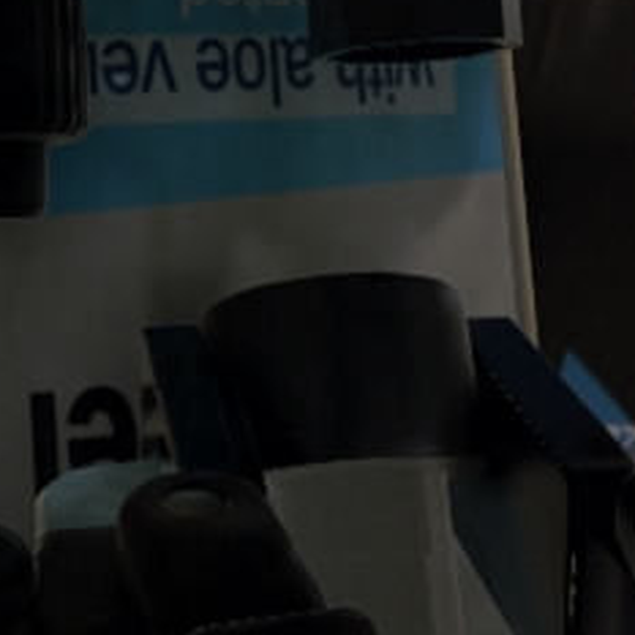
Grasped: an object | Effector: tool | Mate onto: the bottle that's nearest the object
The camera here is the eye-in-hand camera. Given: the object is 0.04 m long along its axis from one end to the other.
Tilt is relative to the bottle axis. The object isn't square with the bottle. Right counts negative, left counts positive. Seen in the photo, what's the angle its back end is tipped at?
-4°
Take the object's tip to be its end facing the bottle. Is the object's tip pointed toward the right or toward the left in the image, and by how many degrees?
Toward the left, 4°
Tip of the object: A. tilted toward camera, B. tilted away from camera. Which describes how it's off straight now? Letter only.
B
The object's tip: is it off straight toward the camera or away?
Away, by 16°.
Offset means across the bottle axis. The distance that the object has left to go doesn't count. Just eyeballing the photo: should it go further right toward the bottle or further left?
It should go further right.
